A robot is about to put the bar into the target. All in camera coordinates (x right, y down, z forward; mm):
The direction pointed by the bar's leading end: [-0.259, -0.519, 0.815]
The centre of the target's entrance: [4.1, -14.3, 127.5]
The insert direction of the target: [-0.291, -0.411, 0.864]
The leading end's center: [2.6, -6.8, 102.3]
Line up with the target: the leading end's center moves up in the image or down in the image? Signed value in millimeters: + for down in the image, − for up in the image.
4.1

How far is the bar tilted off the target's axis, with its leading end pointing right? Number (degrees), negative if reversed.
1.7

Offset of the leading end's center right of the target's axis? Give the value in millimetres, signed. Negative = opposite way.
-9.0

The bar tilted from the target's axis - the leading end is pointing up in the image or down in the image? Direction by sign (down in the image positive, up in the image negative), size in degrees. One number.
-6.8
